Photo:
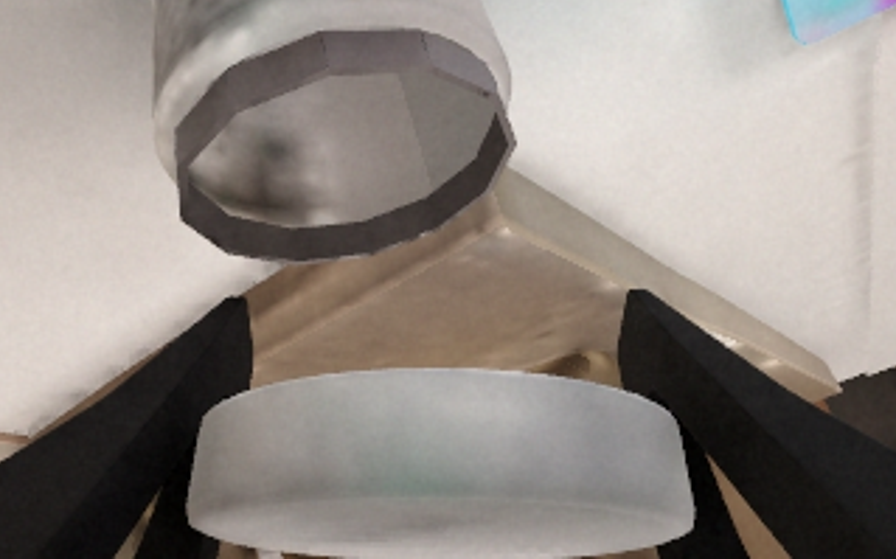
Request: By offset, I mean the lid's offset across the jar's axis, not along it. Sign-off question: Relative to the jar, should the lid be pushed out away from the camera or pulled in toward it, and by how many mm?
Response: In toward the camera, 5.0 mm
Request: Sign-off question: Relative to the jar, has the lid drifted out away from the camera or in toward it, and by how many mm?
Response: Out away from the camera, 5.0 mm
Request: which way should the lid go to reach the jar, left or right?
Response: left
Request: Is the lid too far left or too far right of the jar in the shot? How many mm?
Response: Right, 3.4 mm
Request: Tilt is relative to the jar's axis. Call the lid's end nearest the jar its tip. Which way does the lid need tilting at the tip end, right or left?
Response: Left
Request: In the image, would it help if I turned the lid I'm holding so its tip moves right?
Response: No
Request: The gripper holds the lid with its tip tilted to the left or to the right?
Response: The tip is tilted to the right.
